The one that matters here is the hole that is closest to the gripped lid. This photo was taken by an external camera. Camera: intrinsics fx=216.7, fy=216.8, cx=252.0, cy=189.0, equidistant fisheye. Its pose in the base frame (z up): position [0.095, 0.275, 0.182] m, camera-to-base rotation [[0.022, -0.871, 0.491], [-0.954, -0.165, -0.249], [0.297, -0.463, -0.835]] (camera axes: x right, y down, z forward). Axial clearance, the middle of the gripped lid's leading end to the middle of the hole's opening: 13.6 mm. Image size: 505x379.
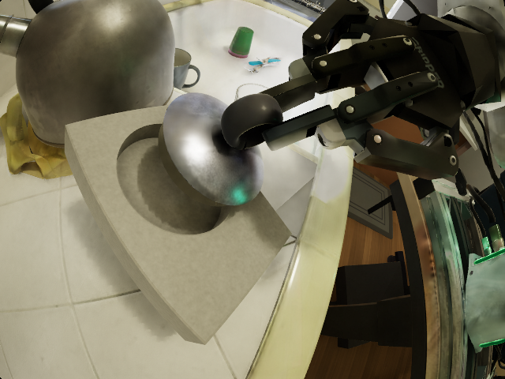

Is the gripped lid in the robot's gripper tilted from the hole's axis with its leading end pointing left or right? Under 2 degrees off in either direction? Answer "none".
Left

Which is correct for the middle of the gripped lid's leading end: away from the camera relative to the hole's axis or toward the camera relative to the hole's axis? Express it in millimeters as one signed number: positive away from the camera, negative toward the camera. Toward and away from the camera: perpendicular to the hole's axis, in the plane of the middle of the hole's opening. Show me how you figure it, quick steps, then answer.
Leading end at (208, 153), hole at (180, 172)
Gap along the axis ≈ 13.6 mm
Pushed straight in, it lands at (197, 165)
Its miss has a component of 15.6 px away from the camera
Scale that way ≈ 1.14 px/mm
Offset = 15.6 / 1.14 = 13.7 mm
Final answer: 13.7

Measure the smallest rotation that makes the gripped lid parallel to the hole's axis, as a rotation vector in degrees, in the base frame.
[-7, 5, 3]

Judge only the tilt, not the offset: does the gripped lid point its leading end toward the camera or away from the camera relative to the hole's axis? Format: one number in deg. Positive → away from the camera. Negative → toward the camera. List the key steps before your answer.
Leading end at (208, 153)
50 mm back along its center line: (270, 108)
If it were straight, that would be at (261, 95)
The difference has a component of 1.8 px toward the camera
At about 0.68 px/mm, that's 1.8 / 0.68 = 2.6 mm
Its rear end leans asin(2.6 / 50) = 3° that way, so its leading end points away from the camera
Final answer: 3

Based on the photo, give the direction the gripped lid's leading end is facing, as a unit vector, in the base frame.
[-0.02, 0.48, -0.88]

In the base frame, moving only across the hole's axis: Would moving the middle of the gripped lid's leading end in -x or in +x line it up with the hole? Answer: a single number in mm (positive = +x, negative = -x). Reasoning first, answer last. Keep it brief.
Move right ≈ -6.1 mm, along [-0.38, -0.88, -0.30]
Move away from the camera ≈ -13.7 mm, along [0.92, -0.31, -0.25]
x: -6.1 × -0.38 + -13.7 × 0.92 = -10.3 mm
Final answer: -10.3

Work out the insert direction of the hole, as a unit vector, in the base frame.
[-0.13, 0.37, -0.92]

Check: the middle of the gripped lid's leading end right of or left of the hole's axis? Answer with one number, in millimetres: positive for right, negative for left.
6.1

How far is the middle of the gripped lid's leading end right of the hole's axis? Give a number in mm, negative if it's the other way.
6.1

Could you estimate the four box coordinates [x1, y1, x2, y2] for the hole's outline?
[116, 123, 233, 234]

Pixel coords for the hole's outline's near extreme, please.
(144, 218)

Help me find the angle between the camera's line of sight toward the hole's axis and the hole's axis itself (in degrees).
42 degrees
